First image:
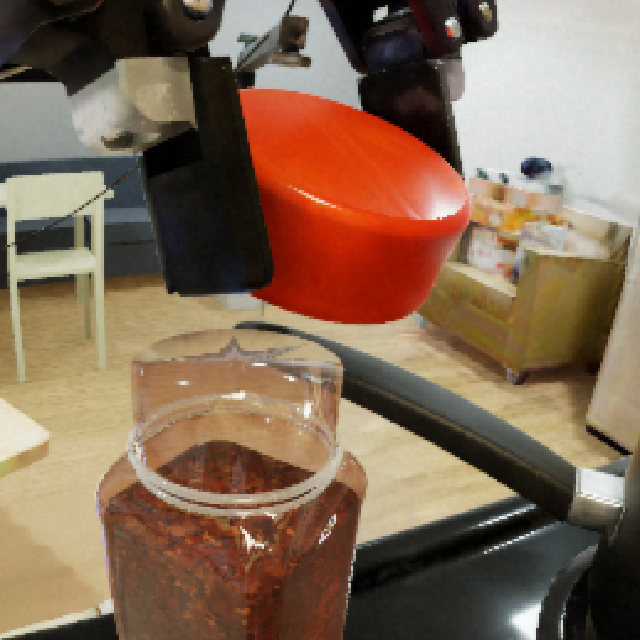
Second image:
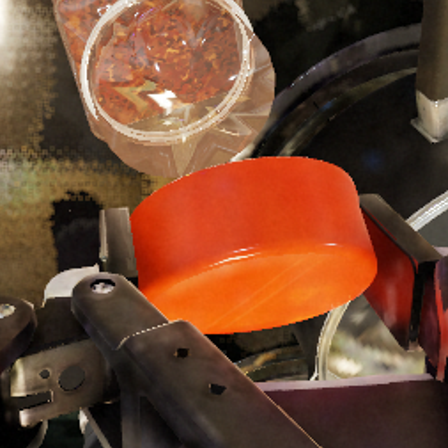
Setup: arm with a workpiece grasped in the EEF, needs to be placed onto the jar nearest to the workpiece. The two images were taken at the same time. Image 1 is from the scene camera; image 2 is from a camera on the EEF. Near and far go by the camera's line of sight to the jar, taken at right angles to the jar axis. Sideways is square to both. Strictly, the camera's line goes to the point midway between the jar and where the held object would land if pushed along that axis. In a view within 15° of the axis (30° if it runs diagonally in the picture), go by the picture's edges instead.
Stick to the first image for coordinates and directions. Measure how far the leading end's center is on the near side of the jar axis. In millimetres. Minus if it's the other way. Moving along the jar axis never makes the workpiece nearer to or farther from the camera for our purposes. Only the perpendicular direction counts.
7.0
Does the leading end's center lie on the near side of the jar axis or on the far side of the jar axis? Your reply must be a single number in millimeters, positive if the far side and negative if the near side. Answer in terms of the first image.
-7.0
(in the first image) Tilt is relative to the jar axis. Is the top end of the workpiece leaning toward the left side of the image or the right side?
Right side
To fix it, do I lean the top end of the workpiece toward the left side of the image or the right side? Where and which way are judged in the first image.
Left side
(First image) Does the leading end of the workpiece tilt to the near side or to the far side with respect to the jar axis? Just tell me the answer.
far side
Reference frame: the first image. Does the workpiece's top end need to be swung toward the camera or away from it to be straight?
The top end needs to be swung away from the camera.
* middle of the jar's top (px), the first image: (237, 362)
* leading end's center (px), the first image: (308, 235)
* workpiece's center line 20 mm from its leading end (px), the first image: (342, 152)
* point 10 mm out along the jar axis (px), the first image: (239, 321)
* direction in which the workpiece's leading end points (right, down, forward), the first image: [-0.38, 0.62, 0.69]
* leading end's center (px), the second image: (238, 215)
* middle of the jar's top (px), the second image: (188, 103)
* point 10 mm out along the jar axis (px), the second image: (198, 121)
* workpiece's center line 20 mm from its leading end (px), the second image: (255, 291)
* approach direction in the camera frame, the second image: [-0.19, -0.55, 0.81]
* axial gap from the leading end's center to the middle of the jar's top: 32.4 mm
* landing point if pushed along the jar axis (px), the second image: (201, 144)
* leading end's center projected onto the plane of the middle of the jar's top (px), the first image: (294, 377)
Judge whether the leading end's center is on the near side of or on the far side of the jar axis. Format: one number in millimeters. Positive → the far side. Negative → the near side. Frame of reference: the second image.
14.9
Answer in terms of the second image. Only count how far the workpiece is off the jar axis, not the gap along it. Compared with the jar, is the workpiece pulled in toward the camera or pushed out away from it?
Pushed out
